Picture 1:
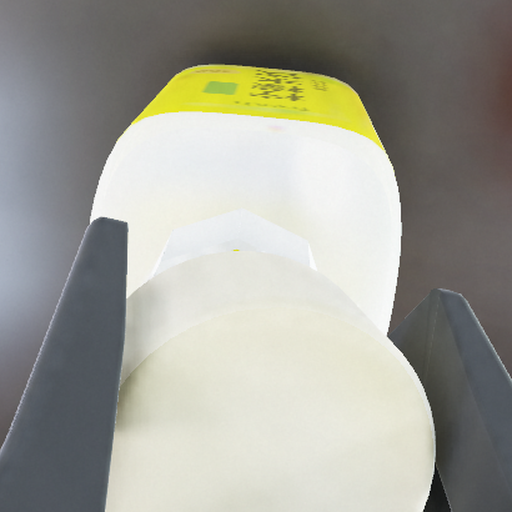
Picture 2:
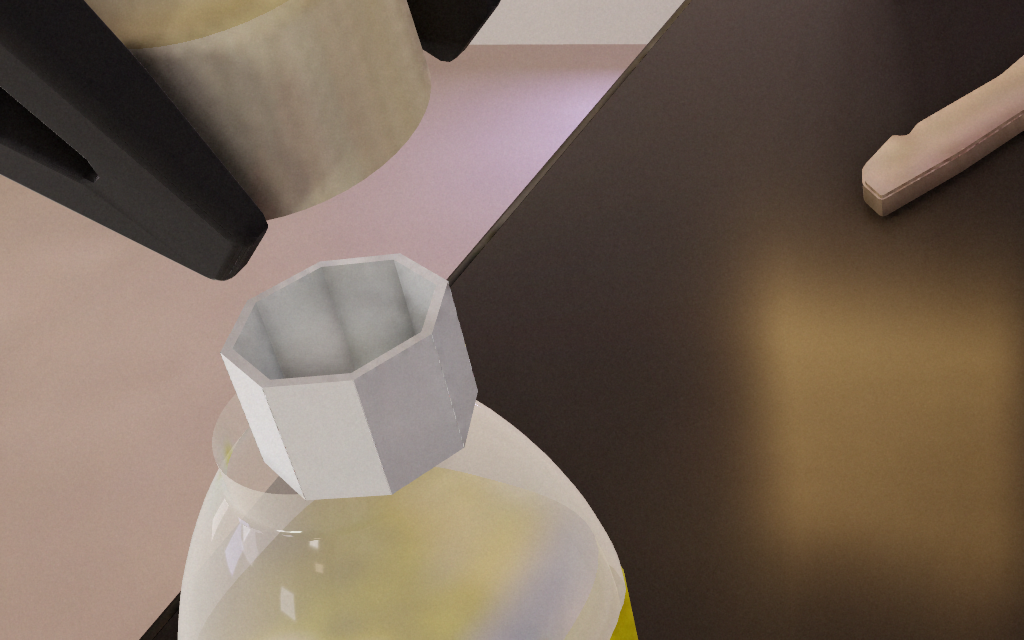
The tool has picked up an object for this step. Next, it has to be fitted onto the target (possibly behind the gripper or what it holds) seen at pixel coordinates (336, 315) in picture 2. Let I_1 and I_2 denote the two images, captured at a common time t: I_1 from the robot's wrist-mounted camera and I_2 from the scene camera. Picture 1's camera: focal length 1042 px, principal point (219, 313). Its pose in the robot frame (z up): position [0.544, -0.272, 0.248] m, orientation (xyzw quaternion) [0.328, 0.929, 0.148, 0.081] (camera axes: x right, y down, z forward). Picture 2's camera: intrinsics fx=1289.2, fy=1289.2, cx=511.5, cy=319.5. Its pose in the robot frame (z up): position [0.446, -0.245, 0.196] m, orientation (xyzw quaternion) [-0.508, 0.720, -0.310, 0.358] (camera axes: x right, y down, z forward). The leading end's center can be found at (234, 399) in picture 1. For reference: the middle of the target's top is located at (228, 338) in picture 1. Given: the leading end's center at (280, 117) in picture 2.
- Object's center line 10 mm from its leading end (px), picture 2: (245, 39)
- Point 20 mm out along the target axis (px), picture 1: (221, 396)
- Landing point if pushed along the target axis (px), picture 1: (242, 316)
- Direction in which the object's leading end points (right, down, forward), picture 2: [0.22, 0.68, 0.70]
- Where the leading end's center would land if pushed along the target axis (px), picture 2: (350, 327)
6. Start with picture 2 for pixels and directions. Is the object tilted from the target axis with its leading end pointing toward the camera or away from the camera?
Away
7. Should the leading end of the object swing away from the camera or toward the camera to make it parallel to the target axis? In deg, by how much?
10.1° toward
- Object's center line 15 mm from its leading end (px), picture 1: (256, 452)
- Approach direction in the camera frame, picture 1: [0.05, -0.33, 0.94]
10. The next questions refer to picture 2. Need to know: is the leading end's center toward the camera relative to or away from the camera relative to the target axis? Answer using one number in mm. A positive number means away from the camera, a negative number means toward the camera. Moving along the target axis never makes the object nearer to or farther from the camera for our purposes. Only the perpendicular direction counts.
-4
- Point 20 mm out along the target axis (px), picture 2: (287, 171)
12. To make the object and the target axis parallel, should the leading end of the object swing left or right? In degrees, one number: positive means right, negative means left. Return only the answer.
-4.6
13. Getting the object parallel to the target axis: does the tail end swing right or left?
Right
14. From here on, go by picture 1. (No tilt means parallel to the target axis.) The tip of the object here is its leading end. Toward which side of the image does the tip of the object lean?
Left
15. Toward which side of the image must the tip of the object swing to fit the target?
Right
